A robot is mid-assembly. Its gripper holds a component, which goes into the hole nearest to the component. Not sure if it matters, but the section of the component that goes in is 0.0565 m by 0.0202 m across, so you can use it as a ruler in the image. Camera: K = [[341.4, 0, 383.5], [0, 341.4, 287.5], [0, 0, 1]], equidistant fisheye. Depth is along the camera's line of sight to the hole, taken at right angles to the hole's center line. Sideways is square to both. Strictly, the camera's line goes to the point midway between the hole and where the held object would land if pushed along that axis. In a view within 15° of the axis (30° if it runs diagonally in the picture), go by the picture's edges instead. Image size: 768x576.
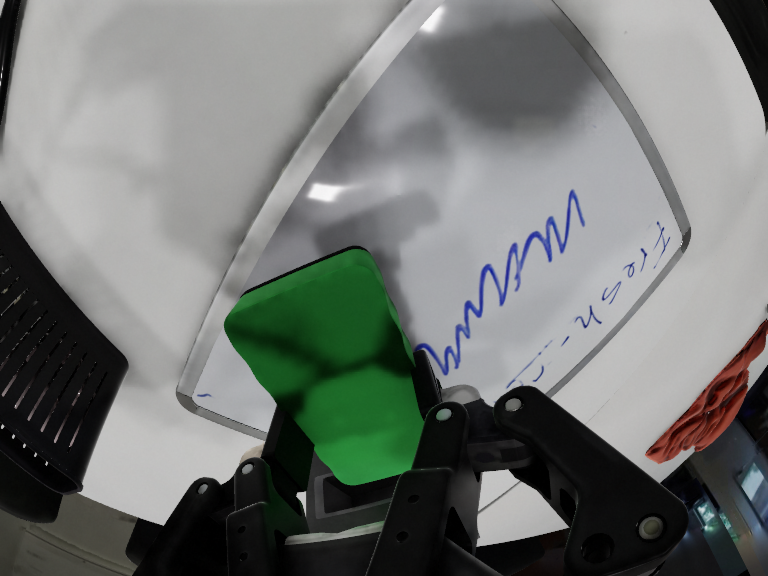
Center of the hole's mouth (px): [371, 483]
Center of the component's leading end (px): [396, 459]
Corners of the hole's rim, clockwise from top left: [322, 478], [419, 448], [428, 485], [324, 514]
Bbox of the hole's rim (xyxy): [322, 448, 428, 514]
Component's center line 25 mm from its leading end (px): [378, 430]
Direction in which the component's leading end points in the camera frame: [0.36, 0.84, 0.41]
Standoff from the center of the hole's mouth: 9.9 mm
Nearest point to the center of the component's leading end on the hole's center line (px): [362, 476]
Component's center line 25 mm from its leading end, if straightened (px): [375, 437]
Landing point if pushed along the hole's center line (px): [404, 467]
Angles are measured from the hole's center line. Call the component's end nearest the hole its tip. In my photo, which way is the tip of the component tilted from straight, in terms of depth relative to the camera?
Toward the camera
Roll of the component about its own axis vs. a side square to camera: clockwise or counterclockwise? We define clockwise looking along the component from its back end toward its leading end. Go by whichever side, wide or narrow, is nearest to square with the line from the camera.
Clockwise
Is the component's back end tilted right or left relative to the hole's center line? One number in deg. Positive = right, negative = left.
8
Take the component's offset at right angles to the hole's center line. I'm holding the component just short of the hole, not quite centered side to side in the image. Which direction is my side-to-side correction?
Leftward.
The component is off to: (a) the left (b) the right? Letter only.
b
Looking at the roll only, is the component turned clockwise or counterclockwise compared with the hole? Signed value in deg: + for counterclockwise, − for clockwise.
0
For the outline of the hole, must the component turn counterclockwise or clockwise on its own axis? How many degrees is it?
0 degrees
